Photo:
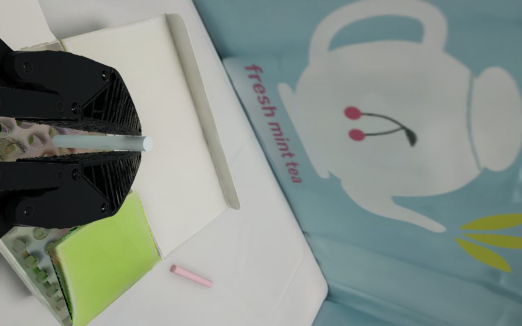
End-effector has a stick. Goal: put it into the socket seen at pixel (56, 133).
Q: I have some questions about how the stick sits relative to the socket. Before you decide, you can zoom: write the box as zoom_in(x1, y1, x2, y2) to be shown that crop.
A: zoom_in(10, 90, 110, 190)
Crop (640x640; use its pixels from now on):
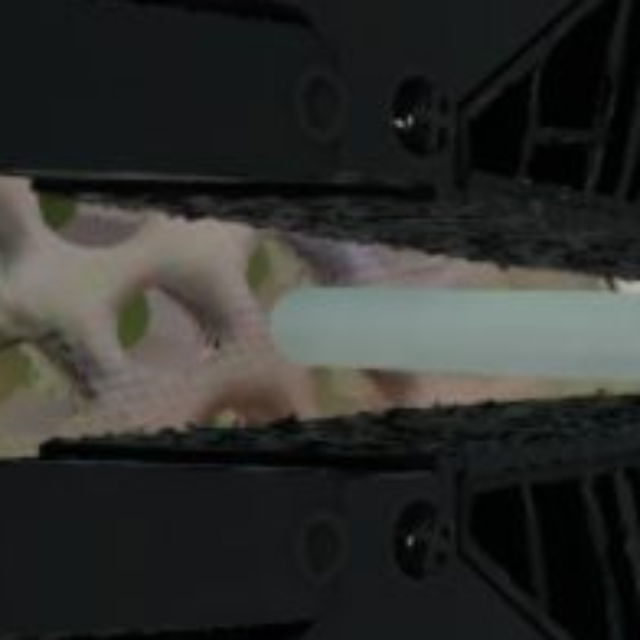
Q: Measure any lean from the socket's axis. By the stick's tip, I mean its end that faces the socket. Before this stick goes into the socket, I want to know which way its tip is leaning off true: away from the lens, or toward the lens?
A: Toward the lens
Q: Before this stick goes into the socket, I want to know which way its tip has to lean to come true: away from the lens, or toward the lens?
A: Away from the lens
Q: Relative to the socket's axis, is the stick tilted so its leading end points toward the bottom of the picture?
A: yes
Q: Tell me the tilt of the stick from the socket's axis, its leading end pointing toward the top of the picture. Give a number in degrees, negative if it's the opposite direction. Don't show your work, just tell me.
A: -7.4
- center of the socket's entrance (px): [295, 276]
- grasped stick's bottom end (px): [302, 326]
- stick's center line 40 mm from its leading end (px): [615, 336]
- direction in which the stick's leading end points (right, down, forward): [-0.94, -0.05, 0.34]
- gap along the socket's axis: 4 mm
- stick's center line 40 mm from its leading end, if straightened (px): [481, 366]
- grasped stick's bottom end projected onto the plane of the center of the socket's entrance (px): [287, 323]
